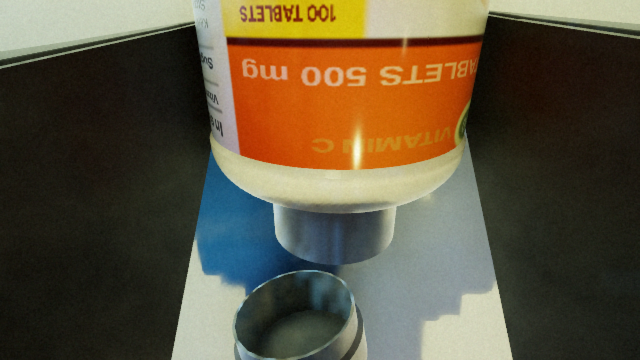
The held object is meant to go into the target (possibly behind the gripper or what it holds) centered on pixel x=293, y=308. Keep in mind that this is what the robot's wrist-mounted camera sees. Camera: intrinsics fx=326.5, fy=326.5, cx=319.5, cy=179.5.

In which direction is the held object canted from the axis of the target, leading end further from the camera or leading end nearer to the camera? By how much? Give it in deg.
7° further
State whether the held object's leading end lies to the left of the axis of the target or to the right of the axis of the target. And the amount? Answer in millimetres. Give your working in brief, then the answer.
Leading end at (333, 225), target at (293, 308)
Gap along the axis ≈ 24.2 mm
Pushed straight in, it lands at (346, 296)
Its miss has a component of 54.1 px to the right
Scale that way ≈ 3.36 px/mm
Offset = 54.1 / 3.36 = 16.1 mm
Answer: 16.1 mm right
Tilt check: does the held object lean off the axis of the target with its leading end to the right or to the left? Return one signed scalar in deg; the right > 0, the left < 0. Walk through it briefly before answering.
Leading end at (333, 225)
50 mm back along its center line: (338, 23)
If it were straight, that would be at (298, 27)
The difference has a component of 34.8 px to the right
At about 4.63 px/mm, that's 34.8 / 4.63 = 7.5 mm
Its back end leans asin(7.5 / 50) = 9° that way, so its leading end points to the left
Answer: -9
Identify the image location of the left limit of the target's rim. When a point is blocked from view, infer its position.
(234, 322)
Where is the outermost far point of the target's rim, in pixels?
(290, 273)
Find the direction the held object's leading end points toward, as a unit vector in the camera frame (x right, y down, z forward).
[0.00, 0.90, 0.44]
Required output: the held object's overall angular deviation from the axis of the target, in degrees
11
